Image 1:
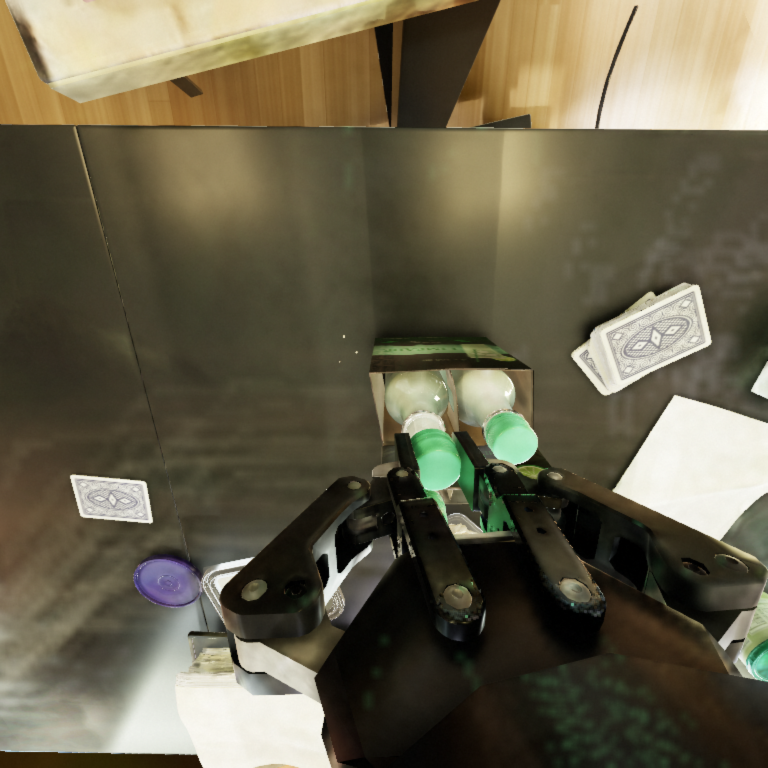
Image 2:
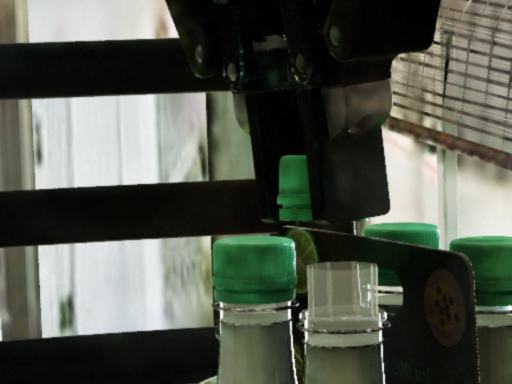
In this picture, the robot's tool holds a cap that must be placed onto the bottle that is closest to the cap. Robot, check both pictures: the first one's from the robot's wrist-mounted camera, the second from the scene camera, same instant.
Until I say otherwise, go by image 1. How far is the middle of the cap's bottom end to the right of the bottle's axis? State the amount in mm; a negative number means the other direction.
+1.5
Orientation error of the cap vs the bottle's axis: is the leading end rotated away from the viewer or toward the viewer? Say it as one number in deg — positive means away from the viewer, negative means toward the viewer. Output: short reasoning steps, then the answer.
Leading end at (429, 448)
10 mm back along its center line: (433, 460)
If it were straight, that would be at (432, 459)
The difference has a component of 1.4 px away from the viewer
At about 1.73 px/mm, that's 1.4 / 1.73 = 0.8 mm
Its tail end leans asin(0.8 / 10) = 5° that way, so its leading end points toward the viewer
=> -5
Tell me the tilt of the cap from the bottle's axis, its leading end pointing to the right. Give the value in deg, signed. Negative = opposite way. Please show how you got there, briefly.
Leading end at (429, 448)
10 mm back along its center line: (433, 460)
If it were straight, that would be at (432, 459)
The difference has a component of 1.0 px to the right
At about 2.03 px/mm, that's 1.0 / 2.03 = 0.5 mm
Its tail end leans asin(0.5 / 10) = 3° that way, so its leading end points to the left
=> -3
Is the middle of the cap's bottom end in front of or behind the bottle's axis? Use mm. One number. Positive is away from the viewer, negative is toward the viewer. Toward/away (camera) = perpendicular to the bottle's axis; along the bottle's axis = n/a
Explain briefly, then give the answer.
Image 1: leading end at (429, 448), bottle at (426, 444)
Image 2: leading end at (323, 220), bottle at (342, 265)
Let g be the gap along the axis, d the offset away from image 1's camera, and s the offset to the right in image 1
s ≈ 1.5 mm
In image 1 it looks 2.3 mm out along the axis: 0.52 g + 0.85 d - 0.01 s = 2.3
In image 2 it looks 12.8 mm out along the axis: 0.99 g + 0.09 d + 0.09 s = 12.8
Solving: g = 13.3 mm, d = -5.4 mm
=> -5.4
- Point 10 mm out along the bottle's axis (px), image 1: (428, 454)
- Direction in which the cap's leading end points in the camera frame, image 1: [-0.05, -0.41, 0.91]
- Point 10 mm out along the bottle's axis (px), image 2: (341, 230)
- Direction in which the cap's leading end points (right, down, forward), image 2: [-0.01, 1.00, 0.00]
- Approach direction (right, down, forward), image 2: [0.02, 1.00, 0.09]
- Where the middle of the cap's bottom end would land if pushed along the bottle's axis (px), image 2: (324, 267)
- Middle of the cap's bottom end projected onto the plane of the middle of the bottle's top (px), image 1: (426, 436)
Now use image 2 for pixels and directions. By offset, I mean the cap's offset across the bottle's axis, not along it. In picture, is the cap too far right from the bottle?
No
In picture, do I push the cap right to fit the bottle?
Yes
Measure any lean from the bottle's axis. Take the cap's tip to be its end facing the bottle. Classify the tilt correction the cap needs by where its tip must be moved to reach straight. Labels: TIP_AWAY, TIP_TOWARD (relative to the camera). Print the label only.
TIP_AWAY
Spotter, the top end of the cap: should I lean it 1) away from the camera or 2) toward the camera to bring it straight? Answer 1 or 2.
2
